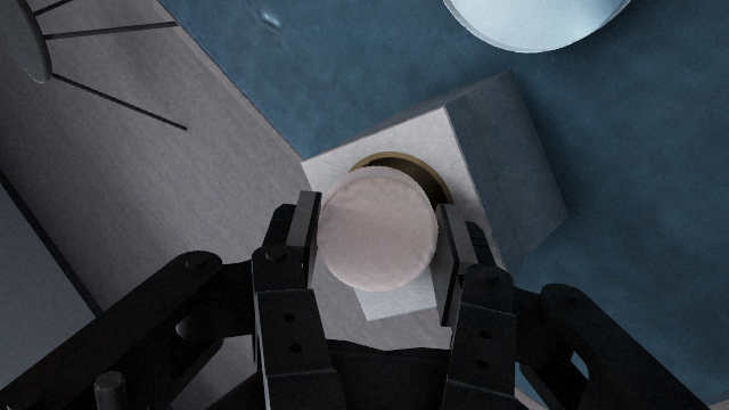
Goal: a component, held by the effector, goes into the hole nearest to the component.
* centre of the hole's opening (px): (394, 212)
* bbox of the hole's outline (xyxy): [343, 157, 449, 264]
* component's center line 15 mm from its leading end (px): (377, 235)
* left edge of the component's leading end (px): (319, 220)
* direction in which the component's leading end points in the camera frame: [-0.01, -0.27, 0.96]
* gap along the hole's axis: 9.2 mm
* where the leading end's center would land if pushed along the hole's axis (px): (385, 212)
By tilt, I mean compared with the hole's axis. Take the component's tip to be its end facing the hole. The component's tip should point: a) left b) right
b
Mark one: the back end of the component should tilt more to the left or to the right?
left
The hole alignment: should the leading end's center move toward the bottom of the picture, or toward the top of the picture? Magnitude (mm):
up, 0.6 mm
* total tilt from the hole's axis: 22.9 deg
